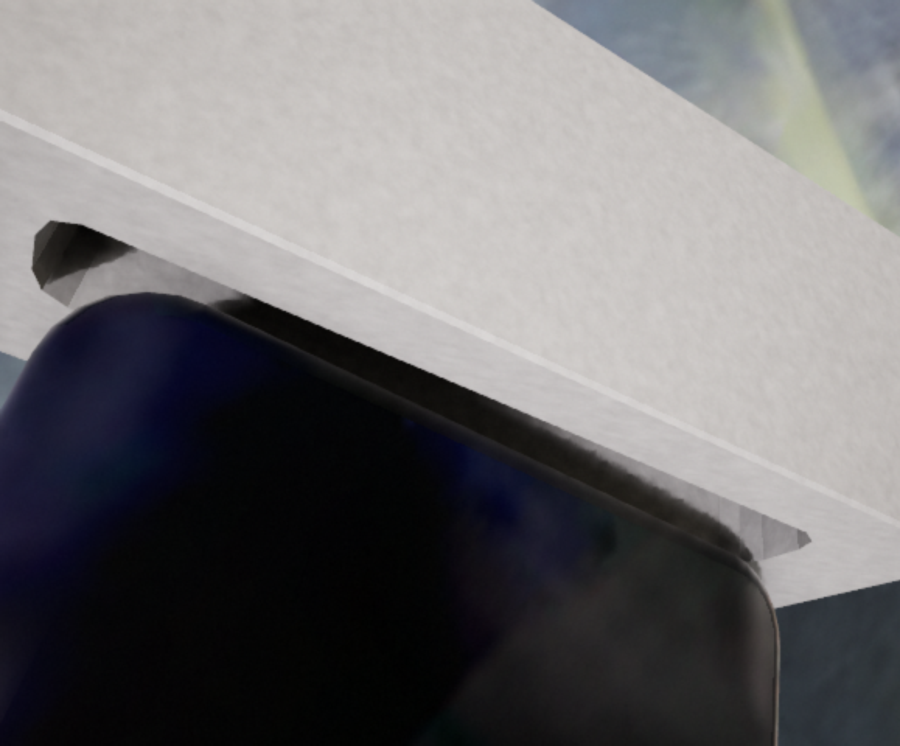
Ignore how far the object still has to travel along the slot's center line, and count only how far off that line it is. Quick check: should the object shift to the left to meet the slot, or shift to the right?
It should shift to the left.

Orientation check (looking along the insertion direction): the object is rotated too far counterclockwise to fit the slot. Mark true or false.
False

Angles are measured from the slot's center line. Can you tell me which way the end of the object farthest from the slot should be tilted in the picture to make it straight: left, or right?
Right

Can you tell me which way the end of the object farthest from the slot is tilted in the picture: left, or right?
Left

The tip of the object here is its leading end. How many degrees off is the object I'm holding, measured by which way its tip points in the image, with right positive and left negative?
2°

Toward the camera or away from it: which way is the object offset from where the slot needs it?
Away

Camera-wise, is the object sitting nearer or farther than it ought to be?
farther

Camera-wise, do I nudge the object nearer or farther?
nearer

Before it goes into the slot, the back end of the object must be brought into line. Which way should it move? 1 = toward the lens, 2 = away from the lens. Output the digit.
1
